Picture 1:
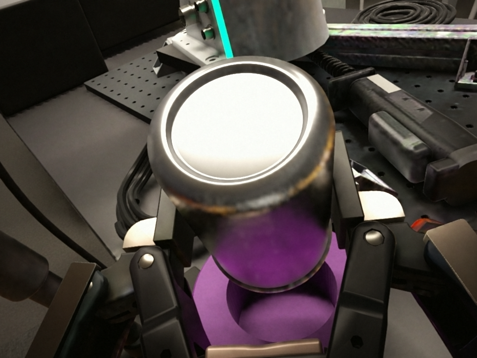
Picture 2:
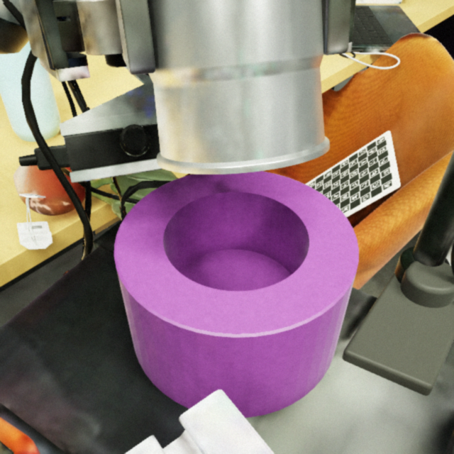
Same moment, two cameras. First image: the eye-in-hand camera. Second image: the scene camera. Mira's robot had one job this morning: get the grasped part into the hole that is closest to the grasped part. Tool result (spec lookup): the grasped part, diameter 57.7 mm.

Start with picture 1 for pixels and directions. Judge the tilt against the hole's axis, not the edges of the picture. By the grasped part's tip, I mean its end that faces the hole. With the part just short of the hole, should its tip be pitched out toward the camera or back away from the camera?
Out toward the camera
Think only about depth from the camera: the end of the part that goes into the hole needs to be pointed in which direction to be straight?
Toward the camera
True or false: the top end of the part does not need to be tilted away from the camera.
False
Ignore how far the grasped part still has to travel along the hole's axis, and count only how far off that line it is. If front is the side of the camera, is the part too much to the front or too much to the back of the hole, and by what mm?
Too much to the back, 4 mm.
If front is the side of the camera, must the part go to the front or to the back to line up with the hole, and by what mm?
To the front, 4 mm.
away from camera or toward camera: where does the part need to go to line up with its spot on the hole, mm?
toward camera, 4 mm
